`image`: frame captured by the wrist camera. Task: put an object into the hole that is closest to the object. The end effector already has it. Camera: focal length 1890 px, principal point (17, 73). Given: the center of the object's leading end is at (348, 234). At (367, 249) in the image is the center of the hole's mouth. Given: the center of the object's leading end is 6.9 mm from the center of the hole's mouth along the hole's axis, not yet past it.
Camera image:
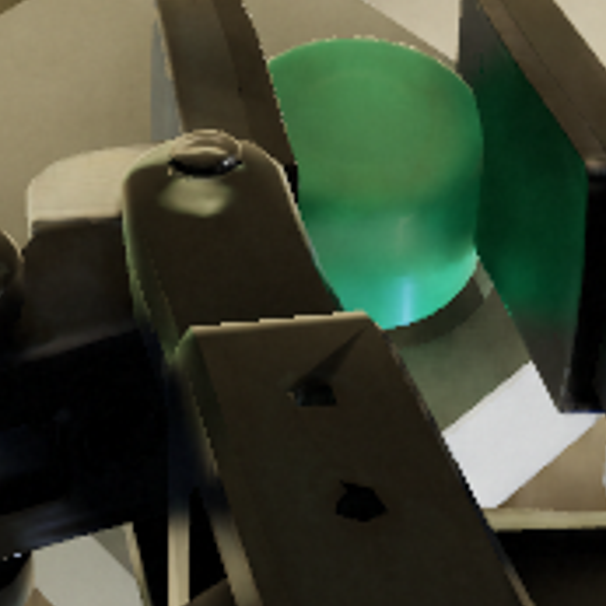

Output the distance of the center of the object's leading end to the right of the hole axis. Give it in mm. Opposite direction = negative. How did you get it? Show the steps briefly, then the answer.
Leading end at (348, 234), hole at (367, 249)
Gap along the axis ≈ 6.9 mm
Pushed straight in, it lands at (345, 282)
Its miss has a component of 20.2 px to the left
Scale that way ≈ 10.71 px/mm
Offset = 20.2 / 10.71 = 1.9 mm
Answer: -1.9
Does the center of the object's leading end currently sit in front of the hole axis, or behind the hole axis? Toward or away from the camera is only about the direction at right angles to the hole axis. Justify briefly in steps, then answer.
Leading end at (348, 234), hole at (367, 249)
Gap along the axis ≈ 6.9 mm
Pushed straight in, it lands at (345, 282)
Its miss has a component of 35.0 px toward the viewer
Scale that way ≈ 8.08 px/mm
Offset = 35.0 / 8.08 = 4.3 mm
Answer: in front
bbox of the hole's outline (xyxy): [241, 158, 496, 350]
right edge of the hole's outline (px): (497, 261)
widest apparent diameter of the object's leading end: 260 px
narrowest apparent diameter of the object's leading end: 187 px
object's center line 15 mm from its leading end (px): (356, 118)
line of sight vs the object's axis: 42°
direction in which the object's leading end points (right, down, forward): [0.07, 0.73, 0.68]
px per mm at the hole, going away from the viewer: 8.0
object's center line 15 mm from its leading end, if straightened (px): (356, 120)
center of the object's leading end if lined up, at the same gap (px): (371, 201)
